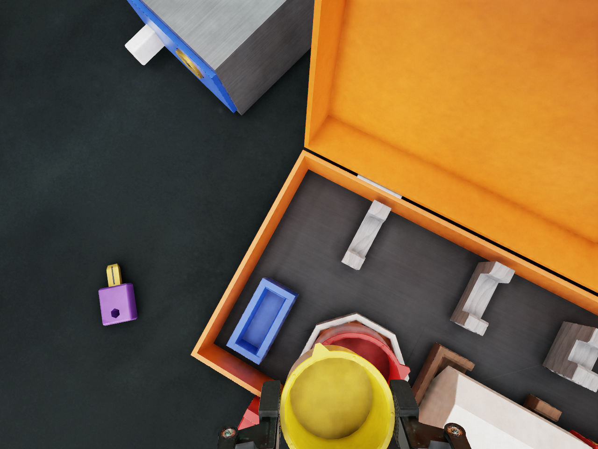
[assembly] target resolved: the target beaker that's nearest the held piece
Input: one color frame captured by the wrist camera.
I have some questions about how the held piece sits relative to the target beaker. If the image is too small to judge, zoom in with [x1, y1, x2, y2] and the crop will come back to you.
[230, 239, 440, 449]
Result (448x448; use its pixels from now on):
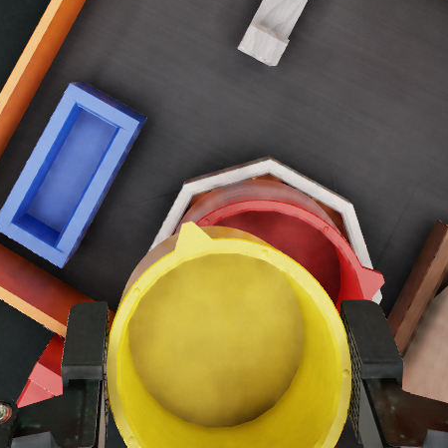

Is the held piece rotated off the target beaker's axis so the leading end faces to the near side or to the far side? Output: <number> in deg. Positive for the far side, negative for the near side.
7

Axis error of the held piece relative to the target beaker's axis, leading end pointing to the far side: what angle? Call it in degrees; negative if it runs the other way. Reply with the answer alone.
7

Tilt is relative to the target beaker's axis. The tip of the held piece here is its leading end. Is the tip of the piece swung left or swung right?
It's swung left.

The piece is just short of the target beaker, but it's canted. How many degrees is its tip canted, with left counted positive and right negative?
+5°

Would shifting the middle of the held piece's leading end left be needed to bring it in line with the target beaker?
no
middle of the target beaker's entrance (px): x=263, y=310
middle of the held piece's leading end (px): x=214, y=328
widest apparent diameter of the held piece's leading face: 212 px
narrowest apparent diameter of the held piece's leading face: 195 px
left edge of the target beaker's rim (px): x=166, y=313
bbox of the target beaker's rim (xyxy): [167, 210, 363, 412]
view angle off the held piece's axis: 10 degrees
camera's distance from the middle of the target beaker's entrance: 23.4 cm
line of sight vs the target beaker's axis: 16 degrees
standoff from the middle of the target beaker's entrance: 1.5 cm
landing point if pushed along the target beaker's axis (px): x=215, y=311
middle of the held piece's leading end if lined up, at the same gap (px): x=266, y=327
